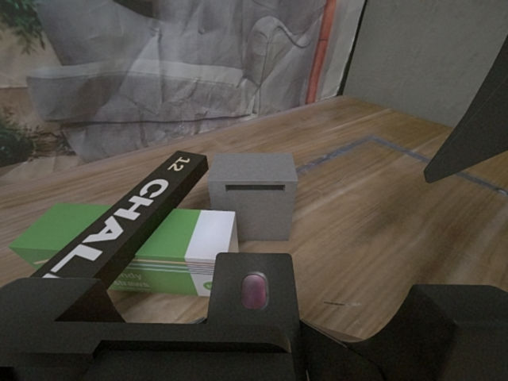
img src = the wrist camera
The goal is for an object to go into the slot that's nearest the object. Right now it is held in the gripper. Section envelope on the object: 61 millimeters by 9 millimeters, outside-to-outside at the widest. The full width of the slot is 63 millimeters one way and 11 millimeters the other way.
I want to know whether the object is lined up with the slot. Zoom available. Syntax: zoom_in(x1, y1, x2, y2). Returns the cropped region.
zoom_in(130, 151, 360, 381)
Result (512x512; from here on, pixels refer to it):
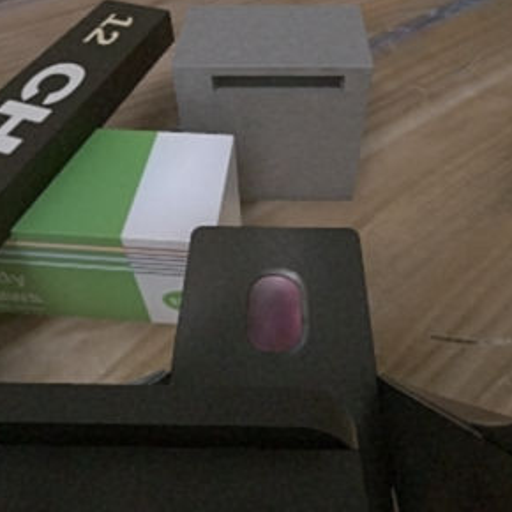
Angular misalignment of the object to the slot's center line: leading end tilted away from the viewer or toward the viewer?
toward
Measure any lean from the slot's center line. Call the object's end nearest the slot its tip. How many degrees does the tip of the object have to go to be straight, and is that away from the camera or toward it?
3°, away from the camera
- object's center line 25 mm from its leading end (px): (274, 300)
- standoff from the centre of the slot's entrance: 7.5 cm
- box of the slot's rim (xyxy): [211, 75, 345, 93]
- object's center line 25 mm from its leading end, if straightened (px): (274, 298)
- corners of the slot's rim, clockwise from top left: (211, 75), (345, 75), (343, 93), (213, 93)
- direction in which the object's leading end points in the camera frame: [0.01, -0.69, 0.72]
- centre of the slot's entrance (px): (278, 84)
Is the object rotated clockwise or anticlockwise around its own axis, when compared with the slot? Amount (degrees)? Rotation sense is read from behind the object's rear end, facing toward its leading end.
1° clockwise
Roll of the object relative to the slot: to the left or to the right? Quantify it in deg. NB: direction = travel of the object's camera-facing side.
1° right
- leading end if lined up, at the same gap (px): (276, 217)
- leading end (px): (275, 232)
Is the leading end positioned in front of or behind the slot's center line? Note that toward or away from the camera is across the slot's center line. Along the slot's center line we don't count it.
behind
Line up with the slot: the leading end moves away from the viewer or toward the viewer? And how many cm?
0.9 cm toward
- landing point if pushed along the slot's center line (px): (277, 99)
